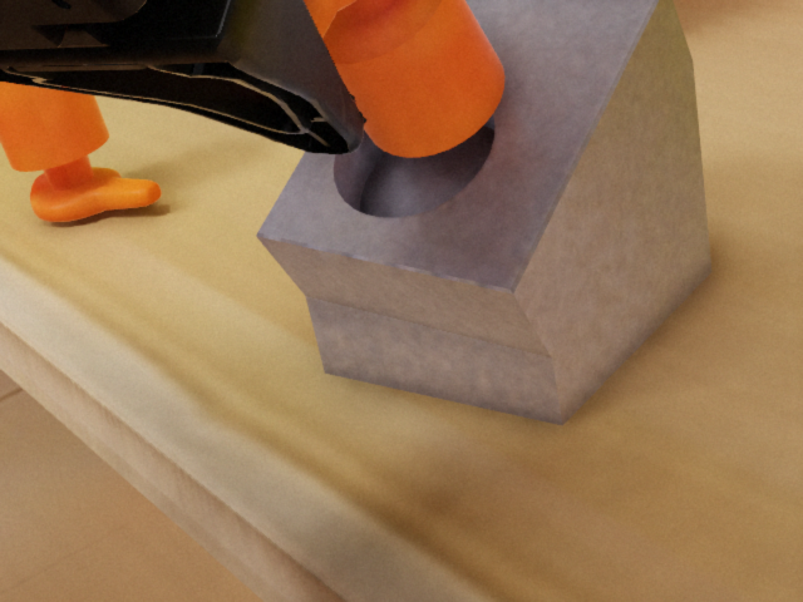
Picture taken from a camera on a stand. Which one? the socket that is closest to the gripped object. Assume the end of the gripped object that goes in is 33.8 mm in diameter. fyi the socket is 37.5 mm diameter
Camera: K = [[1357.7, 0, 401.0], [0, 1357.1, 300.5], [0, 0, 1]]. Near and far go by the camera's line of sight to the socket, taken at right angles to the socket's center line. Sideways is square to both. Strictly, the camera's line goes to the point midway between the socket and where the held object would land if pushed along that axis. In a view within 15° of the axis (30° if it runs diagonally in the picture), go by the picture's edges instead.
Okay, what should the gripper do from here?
Move the gripped object 9.5 mm left and 9.9 mm closer to the camera. Then push it straight in.
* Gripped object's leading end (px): [433, 97]
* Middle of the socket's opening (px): [412, 147]
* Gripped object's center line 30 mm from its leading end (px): [379, 2]
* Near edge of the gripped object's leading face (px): [461, 143]
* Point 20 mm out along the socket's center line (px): [375, 87]
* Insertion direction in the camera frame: [0.38, 0.53, 0.76]
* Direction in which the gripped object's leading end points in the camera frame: [0.38, 0.52, 0.76]
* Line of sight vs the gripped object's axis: 47°
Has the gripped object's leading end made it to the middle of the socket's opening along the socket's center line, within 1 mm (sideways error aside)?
Yes
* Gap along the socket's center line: 0.3 mm
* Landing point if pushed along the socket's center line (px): [433, 98]
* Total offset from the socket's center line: 13.7 mm
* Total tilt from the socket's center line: 0°
